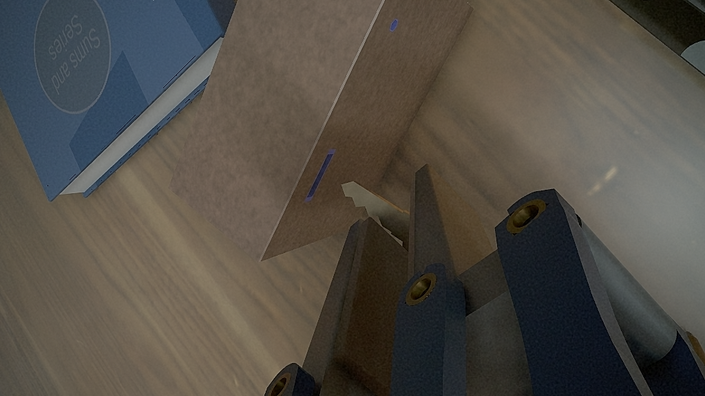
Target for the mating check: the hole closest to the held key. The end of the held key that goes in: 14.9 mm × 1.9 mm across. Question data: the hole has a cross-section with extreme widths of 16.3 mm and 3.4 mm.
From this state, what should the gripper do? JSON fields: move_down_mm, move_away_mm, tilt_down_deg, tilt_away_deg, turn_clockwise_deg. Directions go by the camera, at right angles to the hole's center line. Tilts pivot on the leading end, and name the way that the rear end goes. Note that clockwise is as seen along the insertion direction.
{"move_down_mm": 2.1, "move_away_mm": 3.7, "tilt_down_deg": 1, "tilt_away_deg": -4, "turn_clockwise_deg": -1}
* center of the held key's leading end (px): (342, 183)
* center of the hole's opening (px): (319, 175)
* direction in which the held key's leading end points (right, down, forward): [-0.80, -0.54, 0.27]
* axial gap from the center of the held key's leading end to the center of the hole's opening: 9.5 mm
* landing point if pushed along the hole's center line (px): (319, 167)
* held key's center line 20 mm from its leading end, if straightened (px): (394, 219)
